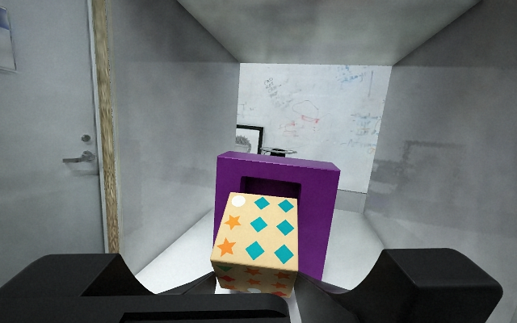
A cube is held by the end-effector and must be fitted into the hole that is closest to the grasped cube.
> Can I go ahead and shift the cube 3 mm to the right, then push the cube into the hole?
No. Swing the cube's rear end 8° to the left and 29° toward the viewer, pivoting on its leading end. Then make that move, and guide it straight in.

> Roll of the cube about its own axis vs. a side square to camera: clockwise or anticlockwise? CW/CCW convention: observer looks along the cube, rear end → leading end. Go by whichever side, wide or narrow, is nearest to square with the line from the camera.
anticlockwise
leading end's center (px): (262, 213)
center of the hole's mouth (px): (267, 208)
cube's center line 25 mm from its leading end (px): (259, 238)
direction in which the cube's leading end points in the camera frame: [0.13, -0.65, 0.75]
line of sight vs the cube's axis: 56°
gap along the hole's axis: 15 mm
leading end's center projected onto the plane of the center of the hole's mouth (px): (264, 207)
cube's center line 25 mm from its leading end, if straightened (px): (258, 226)
